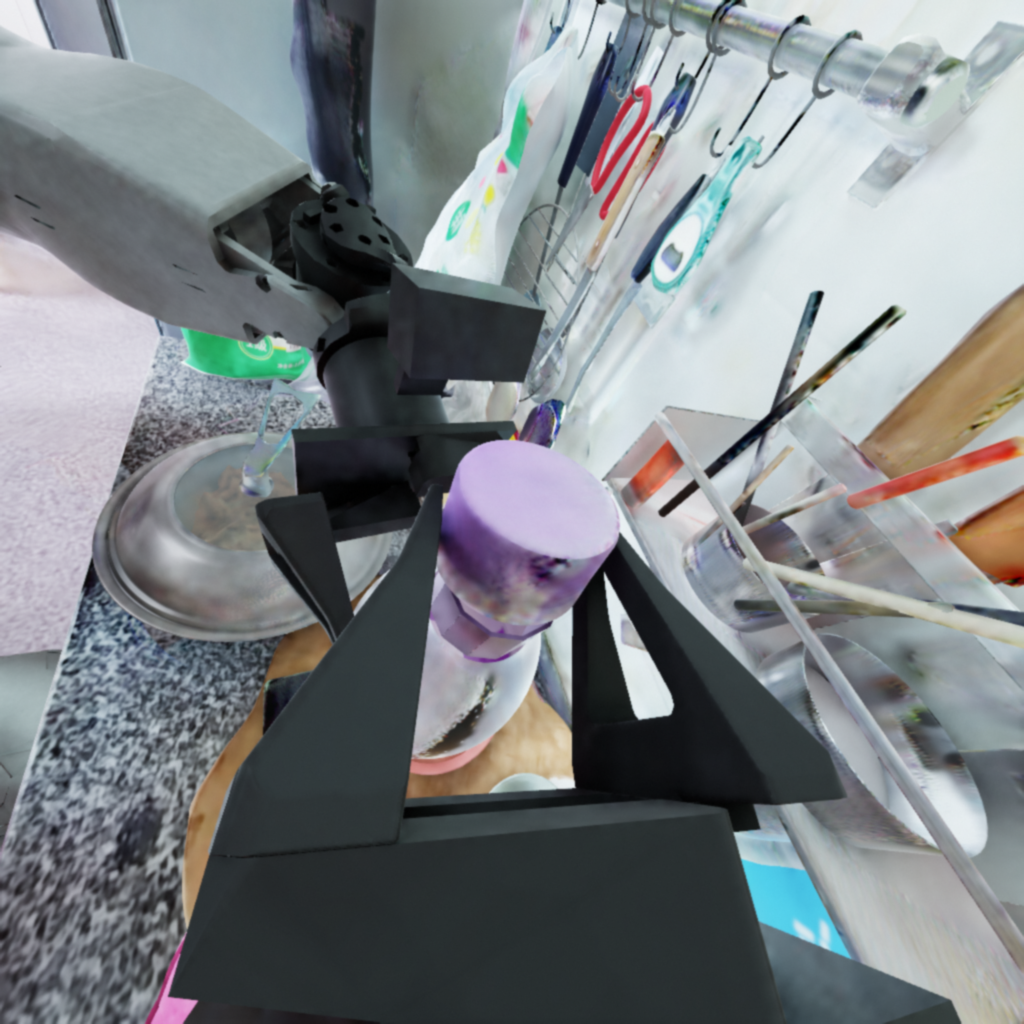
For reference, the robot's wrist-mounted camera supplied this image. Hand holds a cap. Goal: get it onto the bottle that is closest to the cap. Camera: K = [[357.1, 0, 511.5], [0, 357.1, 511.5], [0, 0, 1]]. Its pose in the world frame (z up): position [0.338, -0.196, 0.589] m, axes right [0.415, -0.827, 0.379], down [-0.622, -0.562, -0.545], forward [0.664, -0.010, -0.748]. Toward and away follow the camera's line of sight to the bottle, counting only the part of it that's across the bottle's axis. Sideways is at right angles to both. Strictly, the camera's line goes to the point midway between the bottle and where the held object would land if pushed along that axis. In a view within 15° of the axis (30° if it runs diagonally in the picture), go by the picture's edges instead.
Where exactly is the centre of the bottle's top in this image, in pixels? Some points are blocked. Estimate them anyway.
(508, 576)

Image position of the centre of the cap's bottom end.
(510, 554)

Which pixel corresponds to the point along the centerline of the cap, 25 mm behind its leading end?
(539, 497)

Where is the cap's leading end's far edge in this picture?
(544, 518)

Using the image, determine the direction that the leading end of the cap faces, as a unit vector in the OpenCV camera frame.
[-0.32, 0.69, 0.65]

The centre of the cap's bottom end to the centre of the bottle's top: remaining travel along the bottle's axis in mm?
11.4 mm

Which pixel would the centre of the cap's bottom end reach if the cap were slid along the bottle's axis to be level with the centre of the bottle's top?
(497, 569)

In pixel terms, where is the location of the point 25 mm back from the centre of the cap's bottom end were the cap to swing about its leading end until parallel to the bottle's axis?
(546, 511)

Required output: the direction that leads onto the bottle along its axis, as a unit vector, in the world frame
[0.00, 0.00, -1.00]

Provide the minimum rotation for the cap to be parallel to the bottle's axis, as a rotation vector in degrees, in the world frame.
[8, -8, 0]

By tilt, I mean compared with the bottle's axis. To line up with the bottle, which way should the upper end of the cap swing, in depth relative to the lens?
Toward the lens

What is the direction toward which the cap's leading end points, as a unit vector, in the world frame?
[-0.13, -0.13, -0.98]

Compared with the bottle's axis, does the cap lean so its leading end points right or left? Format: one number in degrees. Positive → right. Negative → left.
8.8

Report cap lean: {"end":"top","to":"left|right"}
{"end":"top","to":"left"}

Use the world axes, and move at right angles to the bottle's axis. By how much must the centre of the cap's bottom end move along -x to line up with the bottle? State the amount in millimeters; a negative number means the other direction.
0.0
